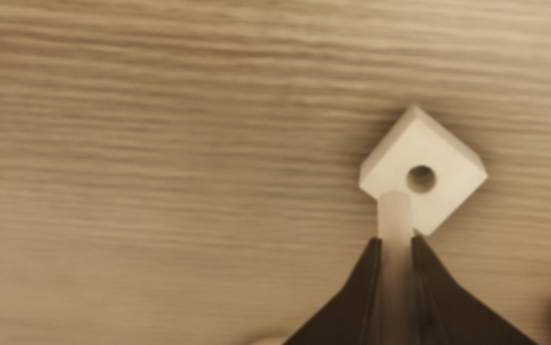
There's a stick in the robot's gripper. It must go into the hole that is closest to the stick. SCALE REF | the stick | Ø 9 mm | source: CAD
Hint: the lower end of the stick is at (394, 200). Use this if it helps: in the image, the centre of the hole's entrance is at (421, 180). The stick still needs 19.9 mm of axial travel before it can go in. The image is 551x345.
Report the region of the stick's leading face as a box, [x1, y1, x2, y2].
[377, 189, 410, 210]
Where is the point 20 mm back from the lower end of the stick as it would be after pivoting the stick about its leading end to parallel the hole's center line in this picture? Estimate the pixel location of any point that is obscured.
(395, 239)
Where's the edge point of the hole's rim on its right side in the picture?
(436, 178)
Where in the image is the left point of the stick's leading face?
(377, 201)
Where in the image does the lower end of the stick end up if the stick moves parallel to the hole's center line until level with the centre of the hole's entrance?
(393, 170)
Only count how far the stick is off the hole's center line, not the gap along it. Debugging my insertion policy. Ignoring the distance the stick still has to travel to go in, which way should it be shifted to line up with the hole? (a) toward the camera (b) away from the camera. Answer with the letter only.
b
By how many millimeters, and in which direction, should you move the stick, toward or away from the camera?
4 mm away from the camera
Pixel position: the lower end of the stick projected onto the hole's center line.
(426, 210)
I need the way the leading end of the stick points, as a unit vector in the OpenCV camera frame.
[-0.03, -0.68, 0.74]
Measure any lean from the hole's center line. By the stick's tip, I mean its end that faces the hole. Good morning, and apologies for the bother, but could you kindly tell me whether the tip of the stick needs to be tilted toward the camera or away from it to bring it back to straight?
Away
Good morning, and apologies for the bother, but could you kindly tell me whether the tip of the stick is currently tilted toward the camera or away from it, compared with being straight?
Toward
